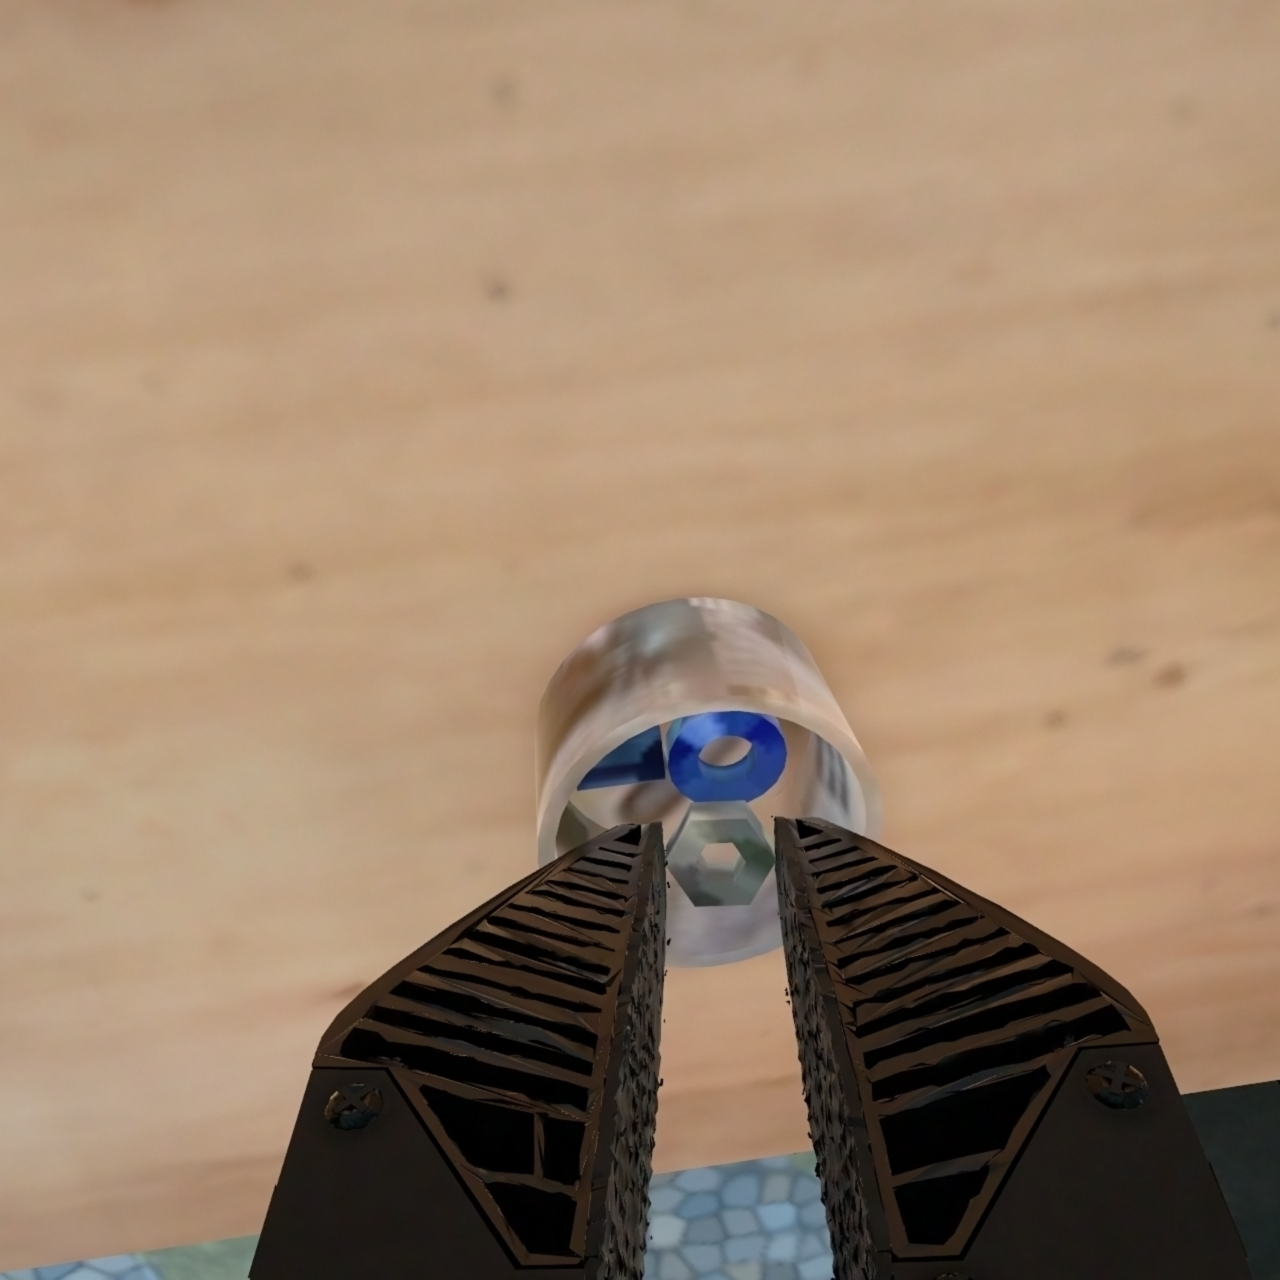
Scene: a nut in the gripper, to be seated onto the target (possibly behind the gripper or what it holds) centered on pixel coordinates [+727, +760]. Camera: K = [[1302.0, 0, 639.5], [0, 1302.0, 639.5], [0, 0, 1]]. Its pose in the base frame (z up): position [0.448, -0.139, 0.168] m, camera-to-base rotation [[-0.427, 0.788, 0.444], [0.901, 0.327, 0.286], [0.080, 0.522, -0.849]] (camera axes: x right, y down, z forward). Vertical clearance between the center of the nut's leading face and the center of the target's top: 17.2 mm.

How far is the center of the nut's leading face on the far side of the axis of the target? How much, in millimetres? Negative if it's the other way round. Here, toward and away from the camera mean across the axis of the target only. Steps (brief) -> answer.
Leading end at (719, 843), target at (727, 760)
Gap along the axis ≈ 17.2 mm
Pushed straight on, it lands at (702, 758)
Its miss has a component of 7.0 px closer to the camera
Scale that way ≈ 6.02 px/mm
Offset = 7.0 / 6.02 = 1.2 mm
=> -1.2

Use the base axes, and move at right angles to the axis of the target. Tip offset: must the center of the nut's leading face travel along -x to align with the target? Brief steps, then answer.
Move right ≈ 3.2 mm, along [-0.60, 0.80, 0.00]
Move farther from the camera ≈ 1.2 mm, along [0.80, 0.60, 0.00]
x: 3.2 × -0.6 + 1.2 × 0.8 = -1.0 mm
=> yes

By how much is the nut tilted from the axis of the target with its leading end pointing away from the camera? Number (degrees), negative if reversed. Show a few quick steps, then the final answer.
If it were straight, the nut would be seen about 41° from end-on
It's seen about 27° from end-on
Its rear end leans 41 - 27 = 14° closer to the camera, so its leading end points farther from the camera
=> 14

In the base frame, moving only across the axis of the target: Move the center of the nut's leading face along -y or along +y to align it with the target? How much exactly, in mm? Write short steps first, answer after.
Move right ≈ 3.2 mm, along [-0.60, 0.80, 0.00]
Move farther from the camera ≈ 1.2 mm, along [0.80, 0.60, 0.00]
y: 3.2 × 0.8 + 1.2 × 0.6 = 3.3 mm
=> +y, 3.3 mm

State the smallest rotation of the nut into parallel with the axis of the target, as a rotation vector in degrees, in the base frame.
[-12, 10, 0]

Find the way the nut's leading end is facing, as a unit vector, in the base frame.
[0.17, 0.21, -0.96]

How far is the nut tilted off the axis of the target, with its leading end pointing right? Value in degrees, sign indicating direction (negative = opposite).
4

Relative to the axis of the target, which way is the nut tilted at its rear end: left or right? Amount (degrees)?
left, 4°

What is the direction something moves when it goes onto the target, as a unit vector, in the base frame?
[0.00, 0.00, -1.00]
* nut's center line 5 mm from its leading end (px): (720, 863)
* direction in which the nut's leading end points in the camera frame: [0.04, -0.31, 0.95]
